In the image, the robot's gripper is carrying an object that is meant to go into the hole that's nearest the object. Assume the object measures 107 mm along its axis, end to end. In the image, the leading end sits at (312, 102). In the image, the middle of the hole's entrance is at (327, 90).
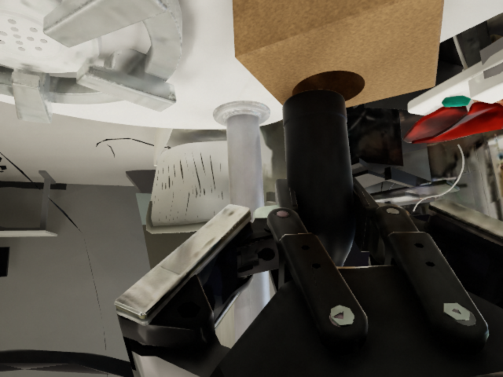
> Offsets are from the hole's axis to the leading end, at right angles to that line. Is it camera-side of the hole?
No.
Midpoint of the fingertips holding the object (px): (315, 193)
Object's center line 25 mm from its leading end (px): (316, 149)
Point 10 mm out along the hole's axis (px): (329, 109)
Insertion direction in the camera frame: [-0.05, -0.98, 0.19]
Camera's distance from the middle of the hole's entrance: 16.8 cm
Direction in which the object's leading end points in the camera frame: [-0.03, -0.98, 0.19]
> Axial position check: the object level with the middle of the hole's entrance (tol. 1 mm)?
Yes
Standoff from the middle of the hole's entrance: 0.7 mm
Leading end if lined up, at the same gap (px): (327, 91)
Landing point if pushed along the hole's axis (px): (312, 101)
